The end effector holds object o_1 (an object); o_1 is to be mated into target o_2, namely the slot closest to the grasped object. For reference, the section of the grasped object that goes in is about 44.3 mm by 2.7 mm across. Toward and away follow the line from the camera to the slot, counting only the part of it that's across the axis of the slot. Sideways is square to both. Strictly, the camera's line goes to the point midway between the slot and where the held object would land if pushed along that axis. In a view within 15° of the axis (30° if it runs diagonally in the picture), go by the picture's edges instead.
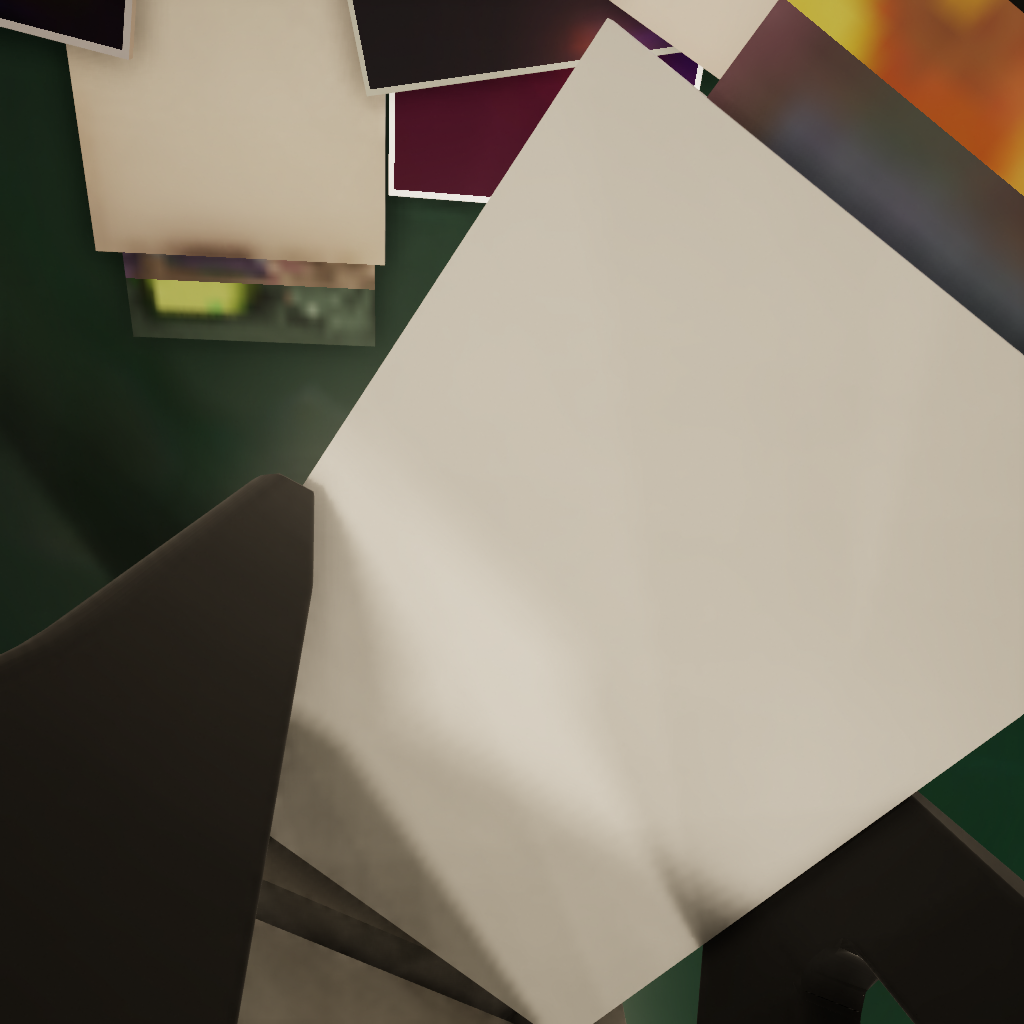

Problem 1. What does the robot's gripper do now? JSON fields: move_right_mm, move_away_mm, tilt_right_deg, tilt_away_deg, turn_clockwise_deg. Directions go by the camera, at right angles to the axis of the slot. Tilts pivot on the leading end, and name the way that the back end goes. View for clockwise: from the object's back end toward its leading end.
{"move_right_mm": 2.5, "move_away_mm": 6.6, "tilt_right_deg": -1, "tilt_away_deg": 8, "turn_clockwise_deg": -17}
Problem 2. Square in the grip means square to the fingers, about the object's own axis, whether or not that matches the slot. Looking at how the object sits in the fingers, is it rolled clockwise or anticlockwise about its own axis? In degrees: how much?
16° clockwise
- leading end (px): (358, 884)
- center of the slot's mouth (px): (348, 935)
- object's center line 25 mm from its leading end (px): (528, 712)
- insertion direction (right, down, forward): [-0.61, 0.71, 0.34]
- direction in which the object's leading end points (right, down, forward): [-0.57, 0.68, 0.46]
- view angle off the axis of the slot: 46°
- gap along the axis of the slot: 10.8 mm
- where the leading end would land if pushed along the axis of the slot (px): (290, 955)
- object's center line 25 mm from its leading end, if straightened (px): (543, 693)
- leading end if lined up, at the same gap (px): (414, 869)
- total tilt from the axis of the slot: 8°
